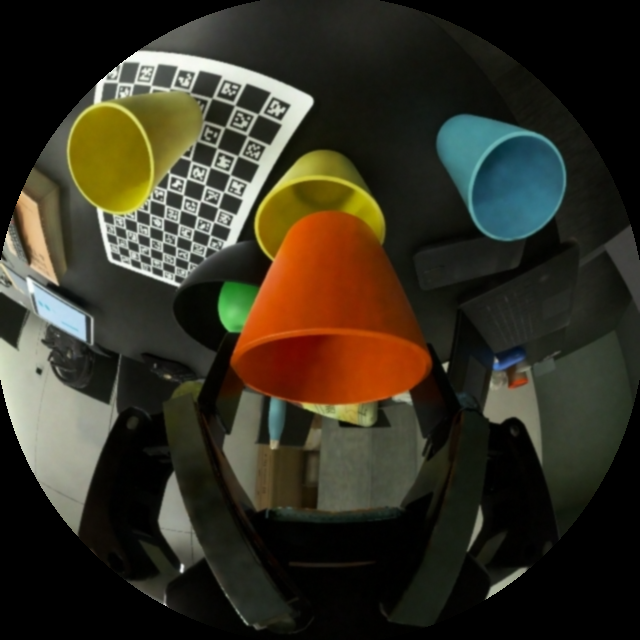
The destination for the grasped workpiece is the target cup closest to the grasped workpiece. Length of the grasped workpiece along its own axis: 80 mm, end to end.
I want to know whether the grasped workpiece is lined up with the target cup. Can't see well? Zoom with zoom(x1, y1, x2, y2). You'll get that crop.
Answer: zoom(180, 140, 470, 430)
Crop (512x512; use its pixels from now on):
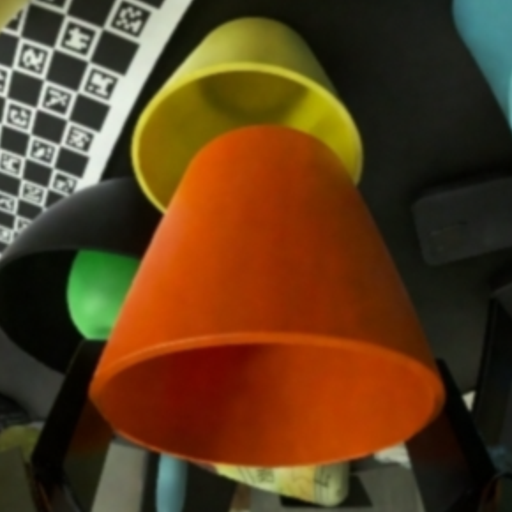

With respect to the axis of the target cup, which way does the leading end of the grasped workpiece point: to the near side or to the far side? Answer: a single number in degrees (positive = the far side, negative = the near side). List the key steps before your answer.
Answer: Leading end at [267, 196]
50 mm back along its center line: [267, 316]
If it were straight, that would be at [263, 325]
The difference has a component of 8.4 px to the near side
At about 1.86 px/mm, that's 8.4 / 1.86 = 4.5 mm
Its rear end leans asin(4.5 / 50) = 5° that way, so its leading end points to the far side
Answer: 5

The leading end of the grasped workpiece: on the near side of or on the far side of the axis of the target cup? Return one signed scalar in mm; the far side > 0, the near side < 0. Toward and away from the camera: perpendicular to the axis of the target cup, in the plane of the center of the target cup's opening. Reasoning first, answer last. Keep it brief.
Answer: Leading end at [267, 196], target cup at [246, 168]
Gap along the axis ≈ 4.3 mm
Pushed straight in, it lands at [267, 188]
Its miss has a component of 18.6 px to the far side
Scale that way ≈ 2.19 px/mm
Offset = 18.6 / 2.19 = 8.5 mm
Answer: 8.5

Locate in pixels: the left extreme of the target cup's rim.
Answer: [139, 167]

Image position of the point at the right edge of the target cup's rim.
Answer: [353, 177]

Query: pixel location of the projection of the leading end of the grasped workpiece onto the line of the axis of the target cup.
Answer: [245, 176]
